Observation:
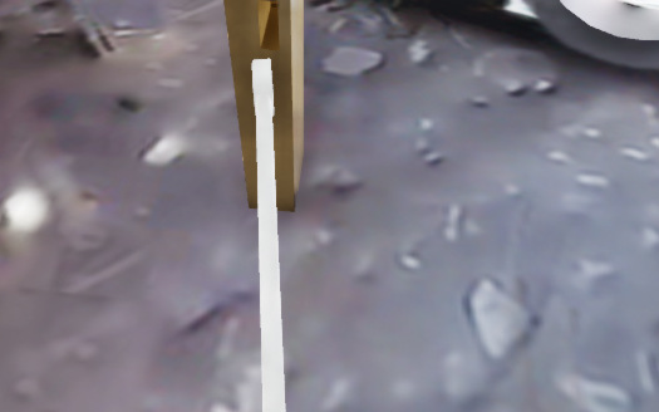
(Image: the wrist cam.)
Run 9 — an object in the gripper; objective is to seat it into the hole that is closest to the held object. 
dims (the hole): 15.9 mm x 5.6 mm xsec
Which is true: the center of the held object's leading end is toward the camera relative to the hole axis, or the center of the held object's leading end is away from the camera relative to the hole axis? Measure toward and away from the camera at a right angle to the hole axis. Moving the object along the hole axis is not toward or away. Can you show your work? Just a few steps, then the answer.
Leading end at [262, 70], hole at [268, 26]
Gap along the axis ≈ 11.7 mm
Pushed straight in, it lands at [268, 44]
Its miss has a component of 18.0 px away from the camera
Scale that way ≈ 2.94 px/mm
Offset = 18.0 / 2.94 = 6.1 mm
Final answer: away
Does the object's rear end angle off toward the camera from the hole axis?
yes
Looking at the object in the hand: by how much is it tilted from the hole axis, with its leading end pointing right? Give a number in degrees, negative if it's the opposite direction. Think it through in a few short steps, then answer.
Leading end at [262, 70]
50 mm back along its center line: [267, 208]
If it were straight, that would be at [231, 207]
The difference has a component of 34.8 px right
At about 4.23 px/mm, that's 34.8 / 4.23 = 8.2 mm
Its rear end leans asin(8.2 / 50) = 9° that way, so its leading end points left
Final answer: -9
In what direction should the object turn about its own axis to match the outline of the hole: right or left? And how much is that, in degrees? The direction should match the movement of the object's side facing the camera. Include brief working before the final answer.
Across its leading end, its midline runs from [253, 71] to [271, 69]
Matched to the hole, that would run from [253, 70] to [271, 69]
So it's rolled about 1° left
Final answer: 1 degree right
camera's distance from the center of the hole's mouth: 18.0 cm
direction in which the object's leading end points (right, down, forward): [-0.03, -0.83, 0.56]
